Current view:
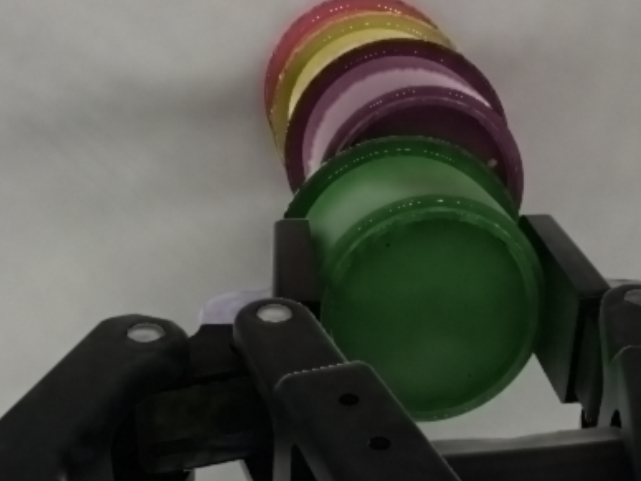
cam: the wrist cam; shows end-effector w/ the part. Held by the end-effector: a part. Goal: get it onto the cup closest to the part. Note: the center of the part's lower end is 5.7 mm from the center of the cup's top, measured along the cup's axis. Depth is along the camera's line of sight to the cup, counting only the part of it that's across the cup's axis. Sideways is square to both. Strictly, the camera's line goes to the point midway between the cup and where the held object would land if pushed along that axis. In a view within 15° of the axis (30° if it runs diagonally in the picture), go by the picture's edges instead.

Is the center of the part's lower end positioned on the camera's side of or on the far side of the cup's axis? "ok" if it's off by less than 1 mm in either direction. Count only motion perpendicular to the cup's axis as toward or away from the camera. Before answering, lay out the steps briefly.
Leading end at (400, 260), cup at (424, 194)
Gap along the axis ≈ 5.7 mm
Pushed straight on, it lands at (396, 250)
Its miss has a component of 38.0 px away from the camera
Scale that way ≈ 4.21 px/mm
Offset = 38.0 / 4.21 = 9.0 mm
Answer: far side
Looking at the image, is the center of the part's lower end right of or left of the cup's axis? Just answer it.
left
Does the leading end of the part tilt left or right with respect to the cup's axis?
left
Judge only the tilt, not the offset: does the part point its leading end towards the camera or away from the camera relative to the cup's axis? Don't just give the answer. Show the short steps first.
Leading end at (400, 260)
30 mm back along its center line: (426, 306)
If it were straight, that would be at (424, 320)
The difference has a component of 11.7 px towards the camera
At about 4.79 px/mm, that's 11.7 / 4.79 = 2.4 mm
Its back end leans asin(2.4 / 30) = 5° that way, so its leading end points away from the camera
Answer: away
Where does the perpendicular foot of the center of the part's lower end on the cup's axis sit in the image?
(429, 202)
